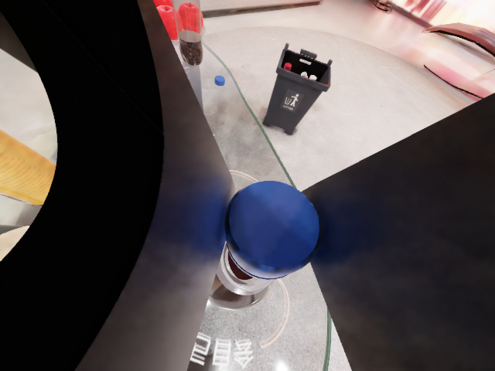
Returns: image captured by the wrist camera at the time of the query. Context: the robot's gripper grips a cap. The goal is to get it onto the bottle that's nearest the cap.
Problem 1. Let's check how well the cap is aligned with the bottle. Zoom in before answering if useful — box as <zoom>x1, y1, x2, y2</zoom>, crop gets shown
<zoom>180, 170, 340, 330</zoom>
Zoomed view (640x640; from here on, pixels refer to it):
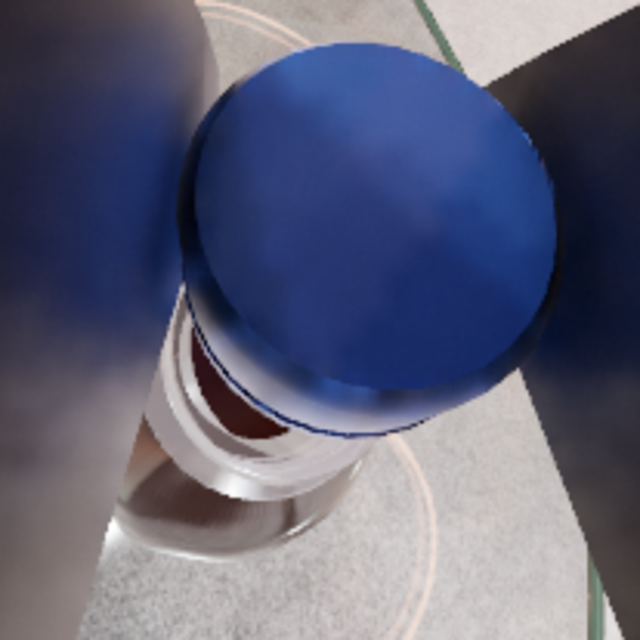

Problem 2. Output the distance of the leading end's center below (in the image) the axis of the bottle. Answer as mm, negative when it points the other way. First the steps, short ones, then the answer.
Leading end at x=338, y=261, bottle at x=293, y=336
Gap along the axis ≈ 6.6 mm
Pushed straight on, it lands at x=322, y=271
Its miss has a component of 65.6 px up in the image
Scale that way ≈ 9.95 px/mm
Offset = 65.6 / 9.95 = 6.6 mm
Final answer: -6.6

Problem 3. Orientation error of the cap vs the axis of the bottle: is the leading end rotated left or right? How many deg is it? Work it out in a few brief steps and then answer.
Leading end at x=338, y=261
10 mm back along its center line: x=355, y=229
If it were straight, that would be at x=370, y=242
The difference has a component of 13.6 px left
At about 11.06 px/mm, that's 13.6 / 11.06 = 1.2 mm
Its back end leans asin(1.2 / 10) = 7° that way, so its leading end points right
Final answer: Right, 7°

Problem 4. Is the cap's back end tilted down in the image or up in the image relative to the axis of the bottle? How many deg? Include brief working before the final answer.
Leading end at x=338, y=261
10 mm back along its center line: x=355, y=229
If it were straight, that would be at x=370, y=242
The difference has a component of 12.6 px up in the image
At about 11.69 px/mm, that's 12.6 / 11.69 = 1.1 mm
Its back end leans asin(1.1 / 10) = 6° that way, so its leading end points down in the image
Final answer: Up, 6°
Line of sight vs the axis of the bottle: 13°
